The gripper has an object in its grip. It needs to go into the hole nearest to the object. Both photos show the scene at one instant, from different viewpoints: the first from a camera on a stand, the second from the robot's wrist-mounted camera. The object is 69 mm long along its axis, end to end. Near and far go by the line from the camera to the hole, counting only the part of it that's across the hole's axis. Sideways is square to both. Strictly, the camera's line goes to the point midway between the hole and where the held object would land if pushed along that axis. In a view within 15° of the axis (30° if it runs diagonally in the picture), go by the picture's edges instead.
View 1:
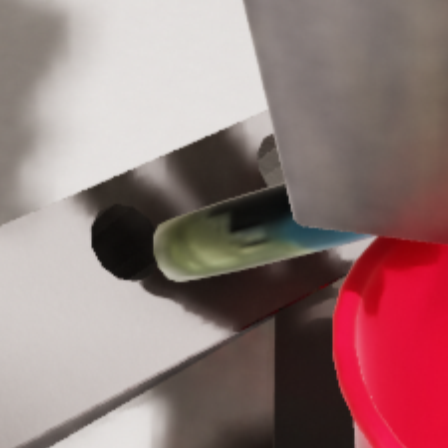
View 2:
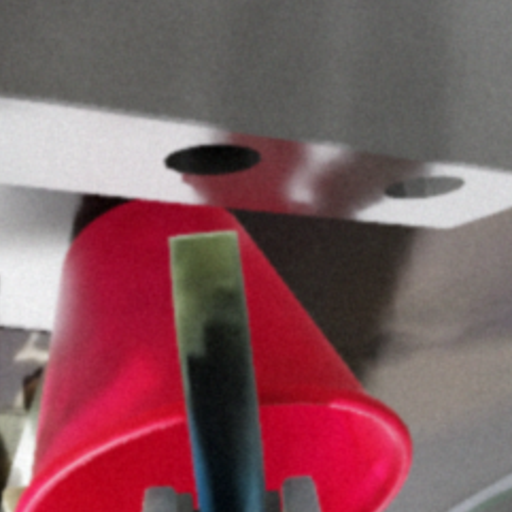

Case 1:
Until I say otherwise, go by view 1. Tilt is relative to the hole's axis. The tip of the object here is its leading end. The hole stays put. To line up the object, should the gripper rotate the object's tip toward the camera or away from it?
Rotate the tip 10° away from the camera.

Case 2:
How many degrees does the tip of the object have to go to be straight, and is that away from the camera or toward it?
10°, away from the camera

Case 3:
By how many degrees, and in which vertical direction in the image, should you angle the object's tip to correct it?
15° down

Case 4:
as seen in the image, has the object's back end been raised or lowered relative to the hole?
it's been lowered.

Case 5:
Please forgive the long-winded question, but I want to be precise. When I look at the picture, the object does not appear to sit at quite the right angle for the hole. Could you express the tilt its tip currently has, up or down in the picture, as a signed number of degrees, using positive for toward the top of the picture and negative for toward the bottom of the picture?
+15°

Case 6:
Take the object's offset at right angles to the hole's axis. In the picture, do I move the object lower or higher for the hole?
Move it higher in the picture.
